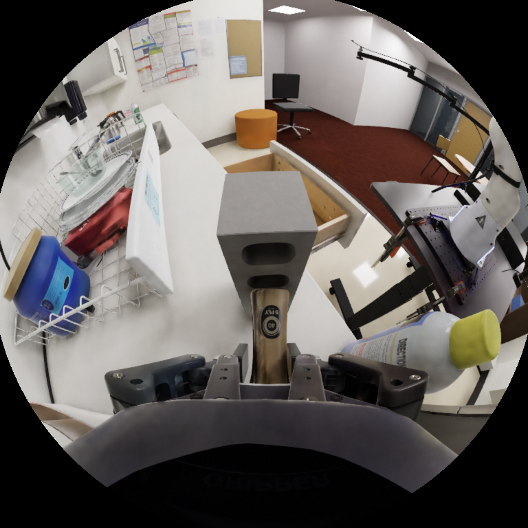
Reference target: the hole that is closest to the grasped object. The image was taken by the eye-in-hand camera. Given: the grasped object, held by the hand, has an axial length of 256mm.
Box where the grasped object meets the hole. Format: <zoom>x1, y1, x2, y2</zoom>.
<zoom>190, 250, 340, 400</zoom>
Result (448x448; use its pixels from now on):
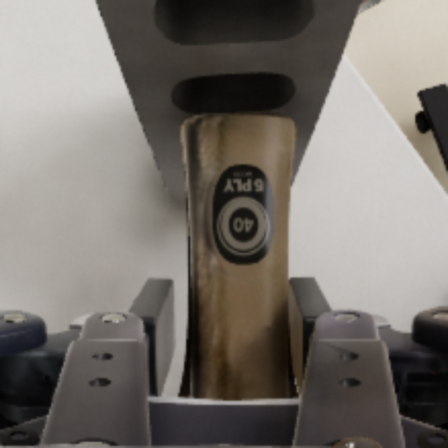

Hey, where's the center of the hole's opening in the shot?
[233, 95]

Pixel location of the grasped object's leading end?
[238, 126]

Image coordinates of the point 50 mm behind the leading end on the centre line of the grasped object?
[235, 303]

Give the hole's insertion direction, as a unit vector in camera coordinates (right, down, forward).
[-0.05, -0.87, 0.50]

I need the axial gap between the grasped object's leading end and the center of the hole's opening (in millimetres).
4.8 mm

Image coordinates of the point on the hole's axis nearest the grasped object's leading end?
[234, 111]

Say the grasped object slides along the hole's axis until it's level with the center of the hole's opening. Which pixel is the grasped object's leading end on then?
[237, 110]

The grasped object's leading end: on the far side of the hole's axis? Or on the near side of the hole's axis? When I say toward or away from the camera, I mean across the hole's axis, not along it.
far side

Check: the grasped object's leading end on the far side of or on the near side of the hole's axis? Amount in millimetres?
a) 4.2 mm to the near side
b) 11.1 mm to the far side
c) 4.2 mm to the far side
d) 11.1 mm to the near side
b

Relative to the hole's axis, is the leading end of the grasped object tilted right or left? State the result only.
right

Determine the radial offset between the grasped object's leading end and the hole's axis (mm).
11.2 mm
